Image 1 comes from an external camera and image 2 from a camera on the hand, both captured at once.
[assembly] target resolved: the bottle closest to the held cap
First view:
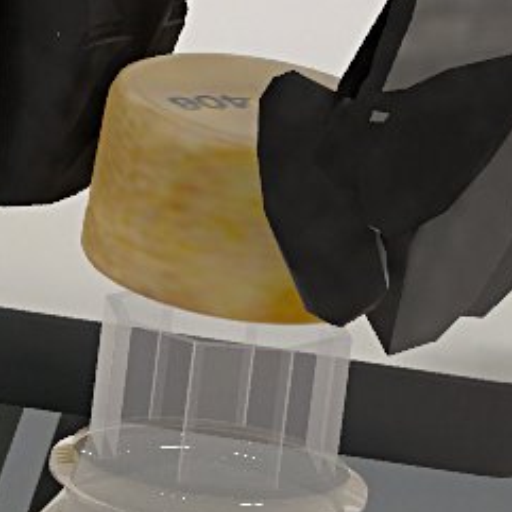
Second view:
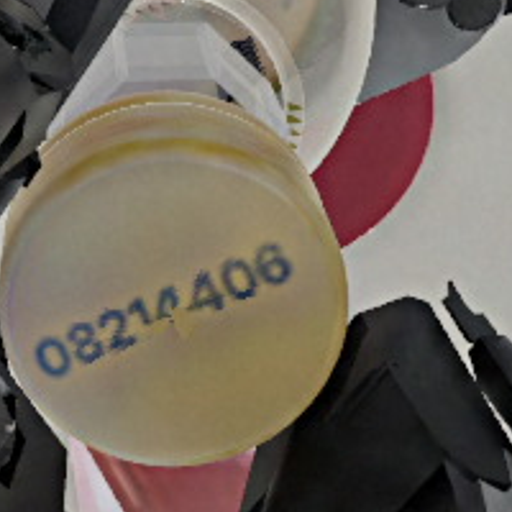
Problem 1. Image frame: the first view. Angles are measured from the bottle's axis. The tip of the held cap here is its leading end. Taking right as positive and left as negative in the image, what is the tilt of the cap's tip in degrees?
-2.4°
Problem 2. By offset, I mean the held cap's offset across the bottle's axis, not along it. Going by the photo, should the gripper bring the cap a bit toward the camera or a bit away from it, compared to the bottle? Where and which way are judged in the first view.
A bit toward the camera, 5.1 mm.
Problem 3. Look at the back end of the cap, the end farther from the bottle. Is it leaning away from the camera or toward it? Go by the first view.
Toward it
